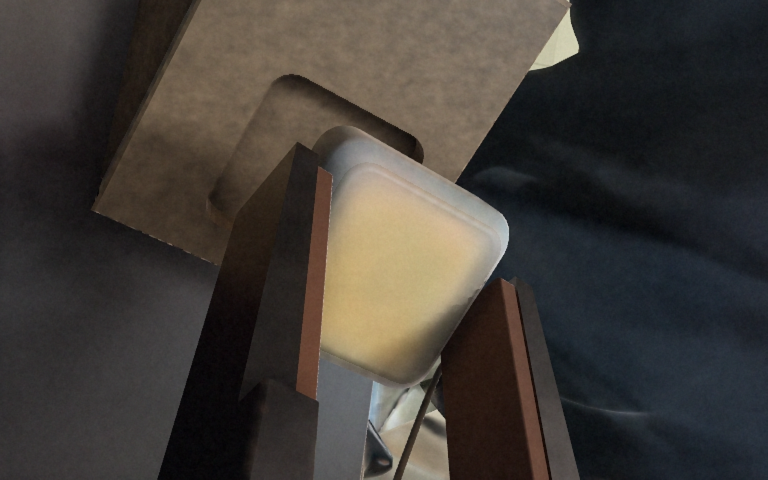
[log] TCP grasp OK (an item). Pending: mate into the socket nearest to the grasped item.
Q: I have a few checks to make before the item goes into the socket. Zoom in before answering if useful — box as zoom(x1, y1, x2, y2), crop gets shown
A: zoom(80, 10, 520, 450)
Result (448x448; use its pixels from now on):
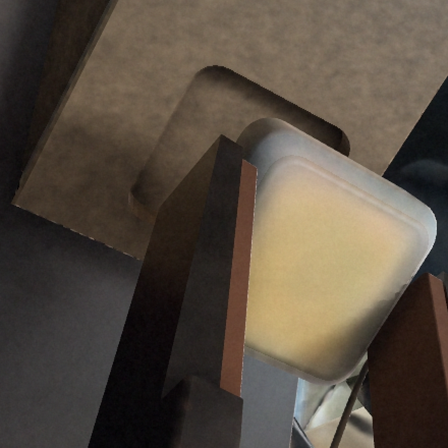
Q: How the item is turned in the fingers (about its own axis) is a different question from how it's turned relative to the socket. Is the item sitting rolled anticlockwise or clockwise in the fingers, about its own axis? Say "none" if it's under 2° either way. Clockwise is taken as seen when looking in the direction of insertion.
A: Anticlockwise
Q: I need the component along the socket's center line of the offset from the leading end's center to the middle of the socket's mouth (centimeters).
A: 3.59
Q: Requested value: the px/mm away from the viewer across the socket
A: 4.7
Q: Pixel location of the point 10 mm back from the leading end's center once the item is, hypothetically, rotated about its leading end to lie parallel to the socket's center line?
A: x=300, y=274
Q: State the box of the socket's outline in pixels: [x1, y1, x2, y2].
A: [118, 54, 360, 279]
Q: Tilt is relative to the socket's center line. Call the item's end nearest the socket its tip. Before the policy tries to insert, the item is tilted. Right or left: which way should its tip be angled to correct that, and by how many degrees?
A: Right, 8 degrees
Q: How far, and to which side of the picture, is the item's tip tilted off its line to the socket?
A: 8° to the left
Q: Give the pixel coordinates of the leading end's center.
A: x=290, y=245
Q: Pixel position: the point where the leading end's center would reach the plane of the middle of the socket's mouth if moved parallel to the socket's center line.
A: x=265, y=166
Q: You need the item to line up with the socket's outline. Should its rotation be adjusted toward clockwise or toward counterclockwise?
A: It should be adjusted toward counterclockwise.
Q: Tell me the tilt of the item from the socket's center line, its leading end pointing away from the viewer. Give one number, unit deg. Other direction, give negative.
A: 5
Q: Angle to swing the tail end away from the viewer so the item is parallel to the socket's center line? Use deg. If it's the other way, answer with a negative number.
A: 5
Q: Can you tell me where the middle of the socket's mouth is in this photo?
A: x=240, y=174
